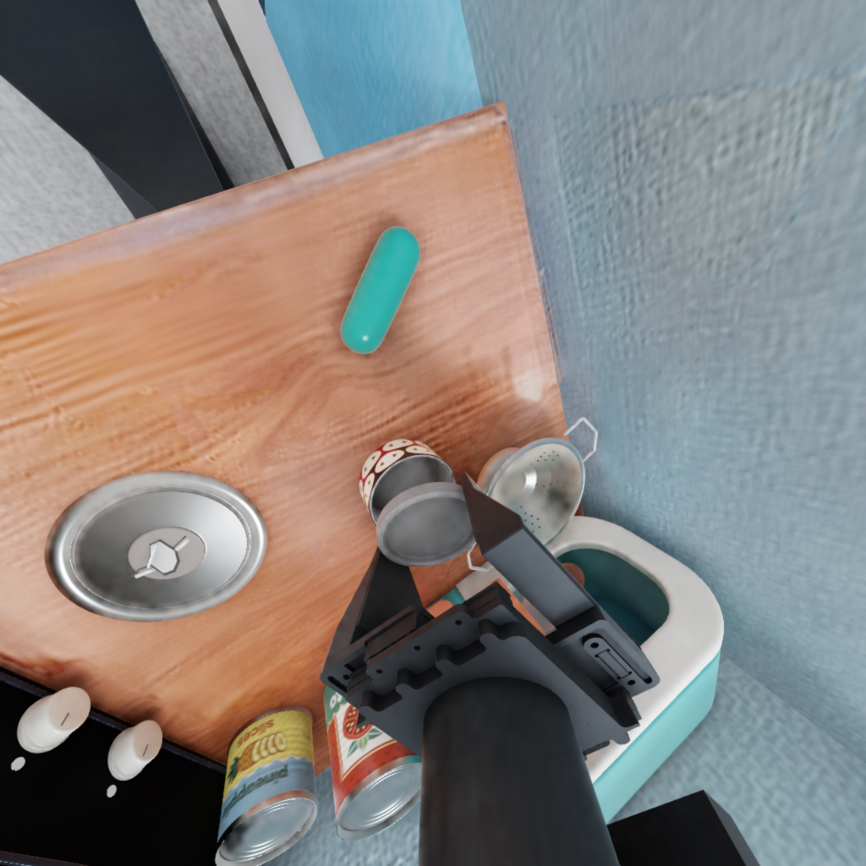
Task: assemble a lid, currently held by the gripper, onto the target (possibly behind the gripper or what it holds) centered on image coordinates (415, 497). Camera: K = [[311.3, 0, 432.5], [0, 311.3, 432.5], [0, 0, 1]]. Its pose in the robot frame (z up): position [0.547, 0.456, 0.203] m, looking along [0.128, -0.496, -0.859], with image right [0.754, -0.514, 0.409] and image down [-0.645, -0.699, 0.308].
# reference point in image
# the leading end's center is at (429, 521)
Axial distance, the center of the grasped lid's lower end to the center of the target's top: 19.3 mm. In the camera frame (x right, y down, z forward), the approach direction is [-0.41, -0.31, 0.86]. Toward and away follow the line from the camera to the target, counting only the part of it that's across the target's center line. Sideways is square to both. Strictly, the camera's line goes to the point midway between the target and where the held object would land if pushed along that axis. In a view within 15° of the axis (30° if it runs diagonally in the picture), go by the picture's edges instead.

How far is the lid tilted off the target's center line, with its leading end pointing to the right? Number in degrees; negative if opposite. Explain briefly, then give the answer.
Leading end at (429, 521)
10 mm back along its center line: (433, 534)
If it were straight, that would be at (436, 530)
The difference has a component of 4.8 px to the left
At about 1.69 px/mm, that's 4.8 / 1.69 = 2.8 mm
Its rear end leans asin(2.8 / 10) = 16° that way, so its leading end points to the right
=> 16
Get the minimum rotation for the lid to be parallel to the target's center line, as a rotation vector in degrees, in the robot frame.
[-5, 17, 0]
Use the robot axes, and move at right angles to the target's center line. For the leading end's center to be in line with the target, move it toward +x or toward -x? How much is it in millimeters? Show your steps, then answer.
Move to the right ≈ 1.6 mm, along [1.00, -0.09, 0.00]
Move further from the camera ≈ -7.3 mm, along [-0.09, -1.00, 0.00]
x: 1.6 × 1.0 + -7.3 × -0.09 = 2.3 mm
=> +x, 2.3 mm
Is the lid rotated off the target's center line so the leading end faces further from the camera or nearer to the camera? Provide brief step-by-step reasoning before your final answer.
Leading end at (429, 521)
10 mm back along its center line: (433, 534)
If it were straight, that would be at (436, 530)
The difference has a component of 1.4 px further from the camera
At about 1.23 px/mm, that's 1.4 / 1.23 = 1.1 mm
Its rear end leans asin(1.1 / 10) = 6° that way, so its leading end points nearer to the camera
=> Nearer
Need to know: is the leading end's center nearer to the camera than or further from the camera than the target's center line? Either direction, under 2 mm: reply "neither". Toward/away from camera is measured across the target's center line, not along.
Further
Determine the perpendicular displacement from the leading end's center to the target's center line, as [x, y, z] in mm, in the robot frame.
[2.2, 7.1, 0.0]
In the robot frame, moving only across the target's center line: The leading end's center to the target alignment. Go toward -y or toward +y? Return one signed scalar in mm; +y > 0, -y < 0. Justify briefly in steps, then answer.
Move to the right ≈ 1.6 mm, along [1.00, -0.09, 0.00]
Move further from the camera ≈ -7.3 mm, along [-0.09, -1.00, 0.00]
y: 1.6 × -0.09 + -7.3 × -1.0 = 7.2 mm
=> 7.2
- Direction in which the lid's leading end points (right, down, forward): [-0.21, -0.54, 0.81]
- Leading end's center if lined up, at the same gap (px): (426, 512)
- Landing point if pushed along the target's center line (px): (418, 505)
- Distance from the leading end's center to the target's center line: 7.5 mm
